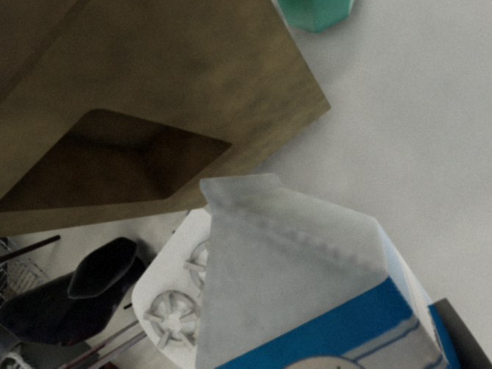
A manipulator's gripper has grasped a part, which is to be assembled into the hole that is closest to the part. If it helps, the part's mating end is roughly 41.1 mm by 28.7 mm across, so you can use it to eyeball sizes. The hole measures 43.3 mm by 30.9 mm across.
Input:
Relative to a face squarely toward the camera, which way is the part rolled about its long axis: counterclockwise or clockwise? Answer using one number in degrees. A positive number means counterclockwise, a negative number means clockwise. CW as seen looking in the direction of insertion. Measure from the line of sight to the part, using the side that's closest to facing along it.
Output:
+22.6

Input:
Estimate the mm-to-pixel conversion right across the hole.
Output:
4.5

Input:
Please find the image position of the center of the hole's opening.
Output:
x=143, y=169

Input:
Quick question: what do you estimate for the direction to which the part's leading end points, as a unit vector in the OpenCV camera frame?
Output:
[-0.53, -0.83, 0.19]

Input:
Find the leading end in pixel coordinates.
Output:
x=246, y=175

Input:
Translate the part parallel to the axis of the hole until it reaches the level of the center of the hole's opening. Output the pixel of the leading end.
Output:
x=221, y=134

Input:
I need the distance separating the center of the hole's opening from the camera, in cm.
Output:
7.2 cm

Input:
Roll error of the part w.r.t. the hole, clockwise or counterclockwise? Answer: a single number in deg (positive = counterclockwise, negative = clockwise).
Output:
+0.6

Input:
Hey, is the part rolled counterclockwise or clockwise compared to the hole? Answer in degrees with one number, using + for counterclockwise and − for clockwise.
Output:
+0.6

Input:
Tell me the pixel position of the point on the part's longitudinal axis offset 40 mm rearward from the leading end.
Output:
x=335, y=324

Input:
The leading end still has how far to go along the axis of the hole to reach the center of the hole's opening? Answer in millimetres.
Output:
14 mm

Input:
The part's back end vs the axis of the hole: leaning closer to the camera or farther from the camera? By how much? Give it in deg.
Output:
Farther, 4.4°

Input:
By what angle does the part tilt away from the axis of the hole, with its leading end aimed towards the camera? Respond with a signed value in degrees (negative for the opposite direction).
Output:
+4.4

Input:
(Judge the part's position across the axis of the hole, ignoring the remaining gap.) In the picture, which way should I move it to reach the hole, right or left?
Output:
left

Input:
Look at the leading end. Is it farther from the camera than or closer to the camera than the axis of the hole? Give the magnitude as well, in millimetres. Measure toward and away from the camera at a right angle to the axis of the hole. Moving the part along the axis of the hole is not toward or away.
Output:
Farther, 1 mm

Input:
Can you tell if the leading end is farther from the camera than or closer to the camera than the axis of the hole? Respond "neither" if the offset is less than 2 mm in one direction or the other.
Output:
neither

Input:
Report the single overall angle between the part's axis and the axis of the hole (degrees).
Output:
4.4°
